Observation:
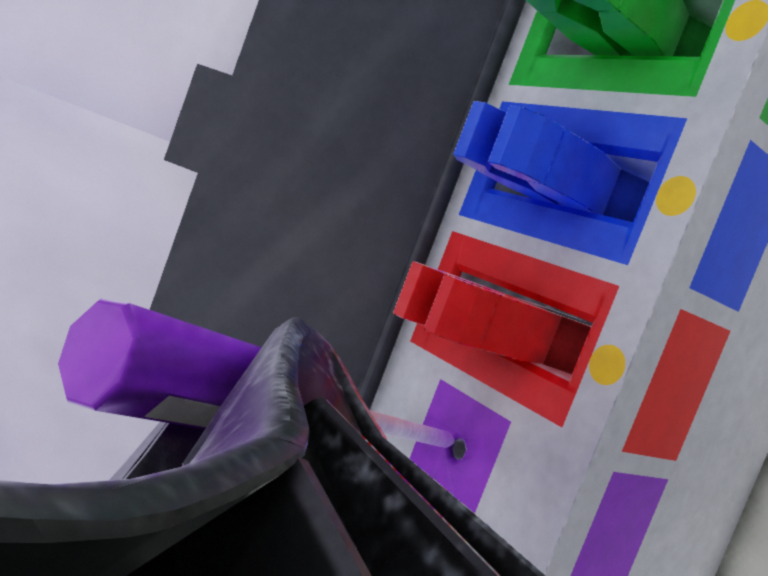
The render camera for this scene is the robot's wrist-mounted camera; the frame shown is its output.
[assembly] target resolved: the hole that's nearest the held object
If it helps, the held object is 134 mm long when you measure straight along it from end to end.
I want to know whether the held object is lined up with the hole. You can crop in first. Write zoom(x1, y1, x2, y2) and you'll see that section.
zoom(360, 390, 490, 520)
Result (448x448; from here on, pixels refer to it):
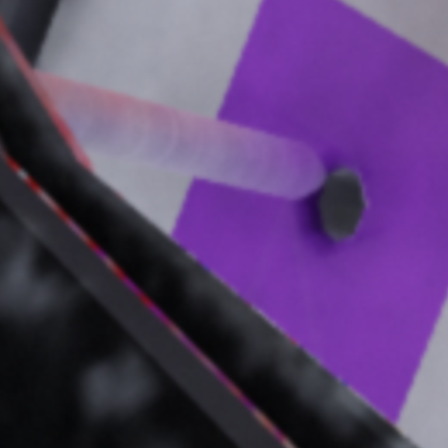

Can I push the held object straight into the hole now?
No. Tilt the held object's tail end 2° down in the image and 19° farther from the camera, pivoting on its leading end. Shift the held object 2 mm down in the image and 2 mm farther from the camera. Then guide it straight in.

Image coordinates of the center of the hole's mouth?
(324, 201)

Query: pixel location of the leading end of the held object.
(313, 175)

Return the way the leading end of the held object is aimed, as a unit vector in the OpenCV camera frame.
[0.49, 0.28, 0.82]

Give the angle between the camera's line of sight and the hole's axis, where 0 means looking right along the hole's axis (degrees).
44°

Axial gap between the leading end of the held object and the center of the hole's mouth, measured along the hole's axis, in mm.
4 mm

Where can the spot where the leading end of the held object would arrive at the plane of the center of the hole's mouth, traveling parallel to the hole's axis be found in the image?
(342, 179)

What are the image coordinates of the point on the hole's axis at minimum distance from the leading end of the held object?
(295, 197)

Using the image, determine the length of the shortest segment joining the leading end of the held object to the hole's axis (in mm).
3 mm
